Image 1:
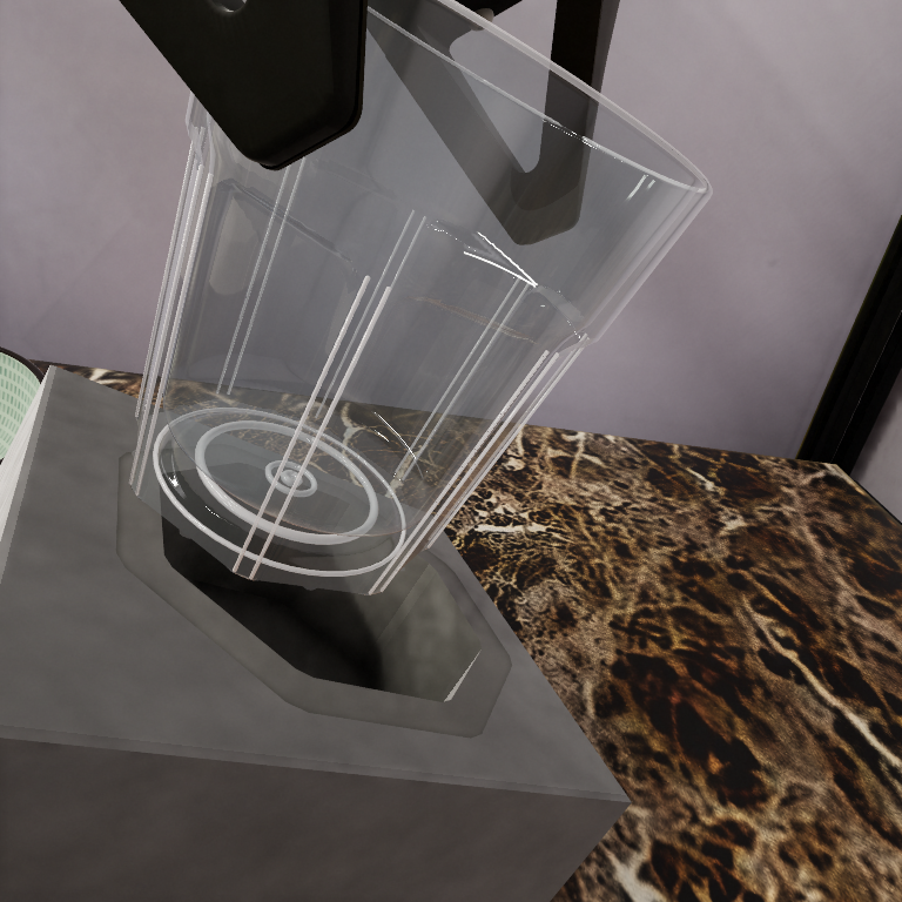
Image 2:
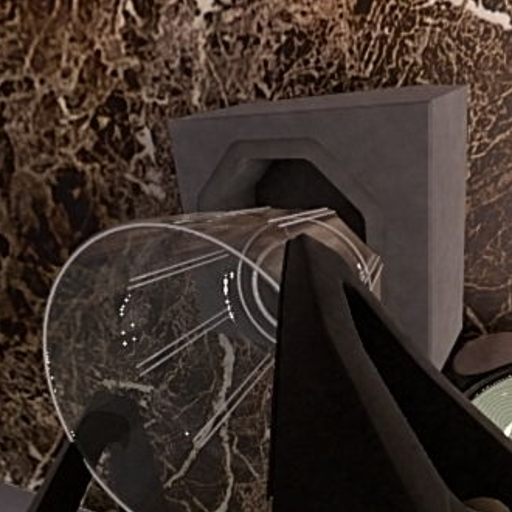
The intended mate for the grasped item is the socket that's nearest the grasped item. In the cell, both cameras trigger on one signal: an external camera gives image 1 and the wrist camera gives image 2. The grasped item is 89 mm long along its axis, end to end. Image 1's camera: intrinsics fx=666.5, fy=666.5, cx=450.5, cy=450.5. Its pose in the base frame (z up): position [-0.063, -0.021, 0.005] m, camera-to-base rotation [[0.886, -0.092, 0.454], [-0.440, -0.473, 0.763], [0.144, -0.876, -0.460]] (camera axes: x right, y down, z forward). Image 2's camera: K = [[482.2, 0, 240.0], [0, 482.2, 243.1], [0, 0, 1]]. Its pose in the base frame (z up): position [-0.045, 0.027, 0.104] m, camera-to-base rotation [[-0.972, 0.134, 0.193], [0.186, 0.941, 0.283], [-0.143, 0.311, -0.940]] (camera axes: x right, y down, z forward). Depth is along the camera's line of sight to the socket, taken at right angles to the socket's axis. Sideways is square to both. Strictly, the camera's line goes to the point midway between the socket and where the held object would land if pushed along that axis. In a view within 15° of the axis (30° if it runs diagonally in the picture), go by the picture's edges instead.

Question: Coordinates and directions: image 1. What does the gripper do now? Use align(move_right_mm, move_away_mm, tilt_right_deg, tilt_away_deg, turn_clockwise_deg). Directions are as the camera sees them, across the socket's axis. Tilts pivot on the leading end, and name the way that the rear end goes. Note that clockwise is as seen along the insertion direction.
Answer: align(16.5, -6.0, 4, 11, 0)
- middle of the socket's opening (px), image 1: (330, 564)
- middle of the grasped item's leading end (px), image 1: (288, 484)
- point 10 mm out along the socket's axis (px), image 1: (354, 527)
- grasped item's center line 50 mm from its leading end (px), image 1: (386, 277)
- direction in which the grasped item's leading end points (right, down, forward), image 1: [-0.46, 0.79, 0.40]
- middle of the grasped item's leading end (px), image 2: (300, 286)
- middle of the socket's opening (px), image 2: (282, 245)
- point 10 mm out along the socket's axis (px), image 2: (269, 254)
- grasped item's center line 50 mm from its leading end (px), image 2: (243, 334)
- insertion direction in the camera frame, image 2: [0.58, -0.34, 0.74]
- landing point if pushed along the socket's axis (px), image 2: (310, 278)
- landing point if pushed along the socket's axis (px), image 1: (269, 516)
